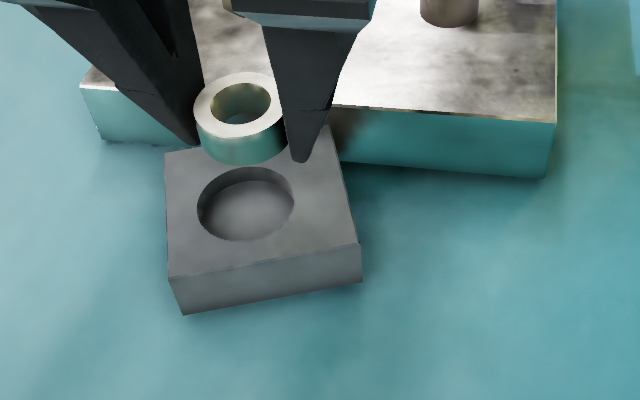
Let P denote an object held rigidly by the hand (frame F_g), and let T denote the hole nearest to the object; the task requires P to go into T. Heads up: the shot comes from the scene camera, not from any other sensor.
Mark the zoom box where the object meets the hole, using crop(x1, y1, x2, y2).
crop(140, 50, 360, 270)
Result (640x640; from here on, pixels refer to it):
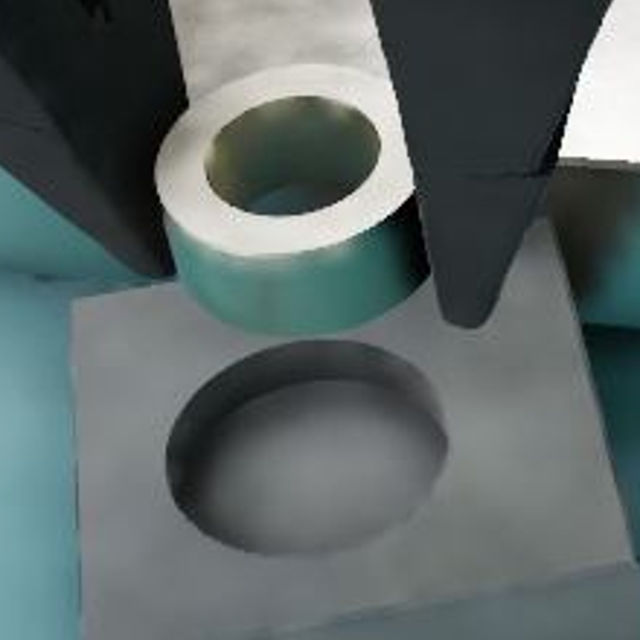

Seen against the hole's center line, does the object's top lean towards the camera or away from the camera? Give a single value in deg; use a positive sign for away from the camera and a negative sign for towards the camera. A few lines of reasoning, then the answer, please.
If it were straight, the object would be seen about 47° from end-on
It's seen about 47° from end-on
Its top leans 47 - 47 = 0°
=> 0

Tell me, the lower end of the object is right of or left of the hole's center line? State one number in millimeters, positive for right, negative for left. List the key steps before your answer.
Lower end at (311, 239), hole at (306, 443)
Gap along the axis ≈ 22.2 mm
Pushed straight in, it lands at (347, 400)
Its miss has a component of 49.0 px right
Scale that way ≈ 10.18 px/mm
Offset = 49.0 / 10.18 = 4.8 mm
=> 4.8

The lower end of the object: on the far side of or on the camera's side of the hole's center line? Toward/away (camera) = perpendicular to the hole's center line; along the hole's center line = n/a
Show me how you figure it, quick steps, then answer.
Lower end at (311, 239), hole at (306, 443)
Gap along the axis ≈ 22.2 mm
Pushed straight in, it lands at (347, 400)
Its miss has a component of 32.7 px away from the camera
Scale that way ≈ 7.48 px/mm
Offset = 32.7 / 7.48 = 4.4 mm
=> Far side
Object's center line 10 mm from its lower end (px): (293, 158)
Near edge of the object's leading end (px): (334, 334)
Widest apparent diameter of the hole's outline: 288 px
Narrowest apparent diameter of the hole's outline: 212 px
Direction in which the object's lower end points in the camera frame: [0.08, 0.64, 0.76]
